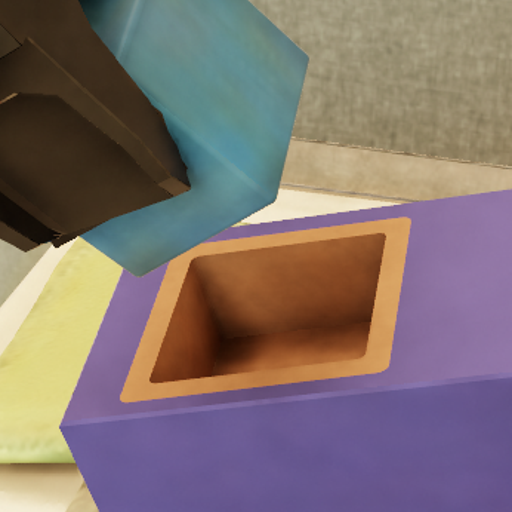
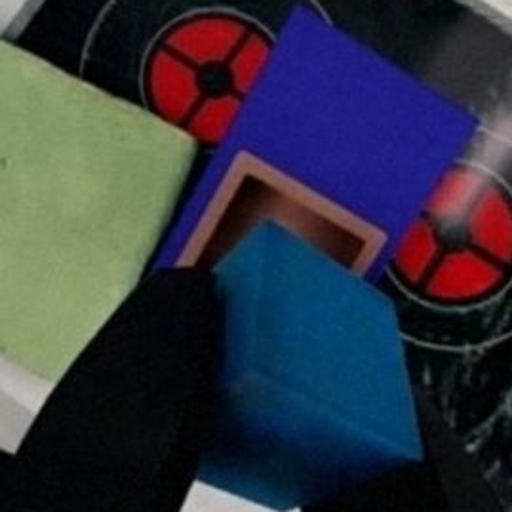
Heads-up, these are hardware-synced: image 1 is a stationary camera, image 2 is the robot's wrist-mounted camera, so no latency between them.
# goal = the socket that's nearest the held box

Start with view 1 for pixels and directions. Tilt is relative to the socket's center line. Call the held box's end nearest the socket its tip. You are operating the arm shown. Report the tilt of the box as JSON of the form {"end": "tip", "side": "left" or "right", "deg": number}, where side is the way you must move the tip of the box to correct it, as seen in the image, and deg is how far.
{"end": "tip", "side": "left", "deg": 29.9}

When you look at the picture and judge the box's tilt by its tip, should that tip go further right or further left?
The tip should go further left.

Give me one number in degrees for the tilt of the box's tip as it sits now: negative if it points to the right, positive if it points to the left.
-29.9°

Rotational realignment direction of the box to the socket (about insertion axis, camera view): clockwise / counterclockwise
counterclockwise

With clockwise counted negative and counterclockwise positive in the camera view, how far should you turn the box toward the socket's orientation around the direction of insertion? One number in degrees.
+8.7°

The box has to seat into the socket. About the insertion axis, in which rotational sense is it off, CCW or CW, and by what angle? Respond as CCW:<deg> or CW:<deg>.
CW:8.7

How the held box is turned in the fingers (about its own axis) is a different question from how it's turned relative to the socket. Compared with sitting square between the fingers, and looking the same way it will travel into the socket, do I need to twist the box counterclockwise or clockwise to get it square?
counterclockwise
